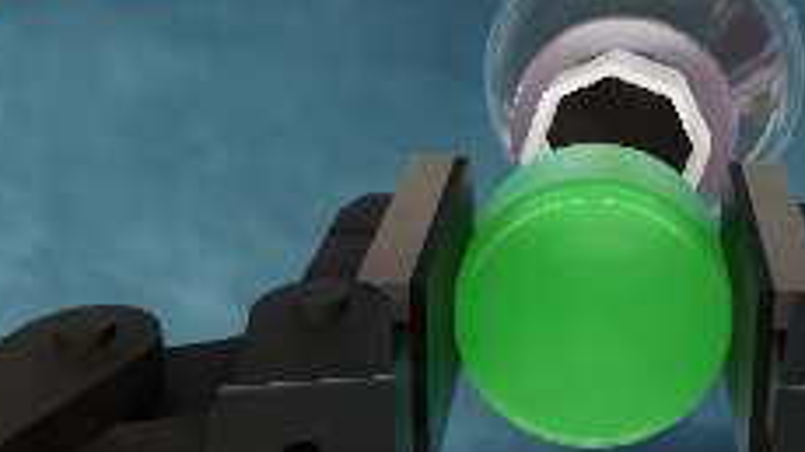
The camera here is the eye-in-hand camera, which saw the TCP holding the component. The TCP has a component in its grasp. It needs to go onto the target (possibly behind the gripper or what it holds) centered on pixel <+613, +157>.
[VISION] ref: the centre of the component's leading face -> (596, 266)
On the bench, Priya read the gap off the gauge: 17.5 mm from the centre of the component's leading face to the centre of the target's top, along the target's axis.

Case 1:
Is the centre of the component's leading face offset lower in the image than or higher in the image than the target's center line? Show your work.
Leading end at (596, 266), target at (613, 157)
Gap along the axis ≈ 17.5 mm
Pushed straight on, it lands at (607, 230)
Its miss has a component of 72.6 px toward the bottom of the picture
Scale that way ≈ 7.28 px/mm
Offset = 72.6 / 7.28 = 10.0 mm
Answer: lower
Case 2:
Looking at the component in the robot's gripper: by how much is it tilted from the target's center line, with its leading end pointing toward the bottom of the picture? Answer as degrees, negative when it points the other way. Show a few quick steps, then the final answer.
Leading end at (596, 266)
10 mm back along its center line: (594, 293)
If it were straight, that would be at (589, 291)
The difference has a component of 2.0 px toward the bottom of the picture
At about 8.44 px/mm, that's 2.0 / 8.44 = 0.2 mm
Its rear end leans asin(0.2 / 10) = 1° that way, so its leading end points toward the top of the picture
Answer: -1
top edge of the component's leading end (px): (596, 143)
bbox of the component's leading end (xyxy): [471, 144, 721, 384]
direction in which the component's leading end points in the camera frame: [0.01, -0.18, 0.98]
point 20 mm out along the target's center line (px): (601, 191)
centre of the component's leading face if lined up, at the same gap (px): (603, 186)
